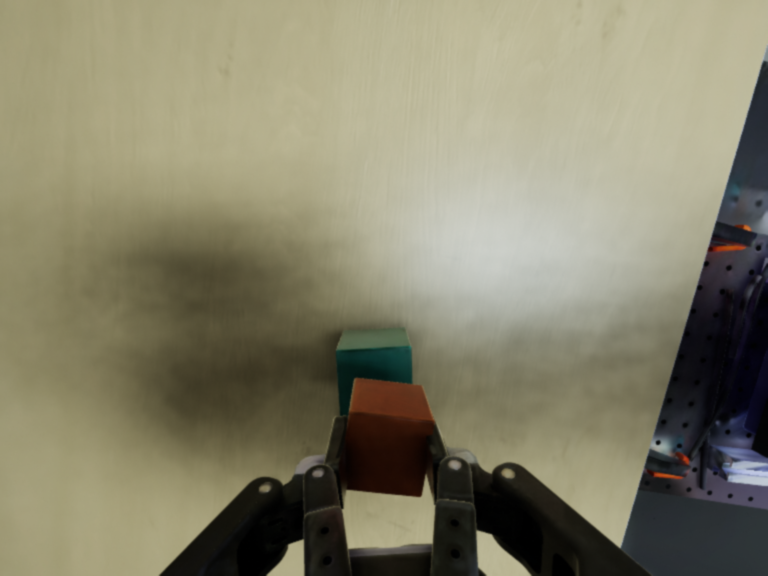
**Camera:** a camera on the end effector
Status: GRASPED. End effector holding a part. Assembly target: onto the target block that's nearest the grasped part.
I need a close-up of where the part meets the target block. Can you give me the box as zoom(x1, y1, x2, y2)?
zoom(300, 300, 500, 500)
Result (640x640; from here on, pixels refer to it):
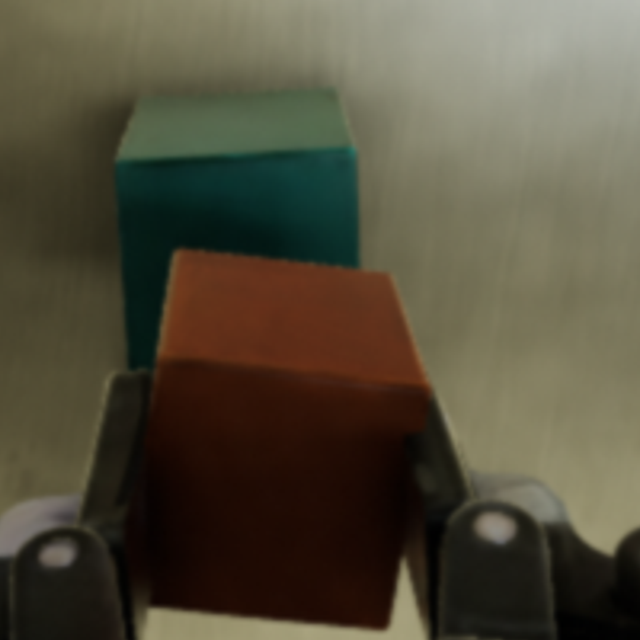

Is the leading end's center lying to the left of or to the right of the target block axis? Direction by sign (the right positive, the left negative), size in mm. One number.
5.1

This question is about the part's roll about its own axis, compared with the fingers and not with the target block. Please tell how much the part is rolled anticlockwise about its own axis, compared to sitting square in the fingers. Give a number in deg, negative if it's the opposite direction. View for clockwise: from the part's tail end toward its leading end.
-10

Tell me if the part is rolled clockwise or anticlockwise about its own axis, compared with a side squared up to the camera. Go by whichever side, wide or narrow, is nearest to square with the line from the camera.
Clockwise

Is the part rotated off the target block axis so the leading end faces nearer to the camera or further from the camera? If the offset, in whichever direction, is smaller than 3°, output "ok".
ok

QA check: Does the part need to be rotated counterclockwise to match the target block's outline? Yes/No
Yes

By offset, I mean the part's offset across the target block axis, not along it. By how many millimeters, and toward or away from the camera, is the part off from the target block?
2.9 mm away from the camera.

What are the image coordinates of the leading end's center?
[269, 361]

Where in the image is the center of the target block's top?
[240, 268]

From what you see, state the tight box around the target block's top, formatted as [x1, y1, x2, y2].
[111, 147, 366, 385]

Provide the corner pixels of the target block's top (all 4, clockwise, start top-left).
[111, 161], [357, 147], [366, 371], [127, 385]

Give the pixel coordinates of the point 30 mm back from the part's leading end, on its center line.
[274, 460]

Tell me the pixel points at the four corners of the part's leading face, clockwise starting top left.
[173, 243], [394, 270], [361, 474], [146, 450]

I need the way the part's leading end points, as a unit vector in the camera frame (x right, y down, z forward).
[-0.03, -0.12, 0.99]

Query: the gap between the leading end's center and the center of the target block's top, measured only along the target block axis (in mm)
32.9 mm

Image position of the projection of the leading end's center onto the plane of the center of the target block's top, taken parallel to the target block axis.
[265, 280]
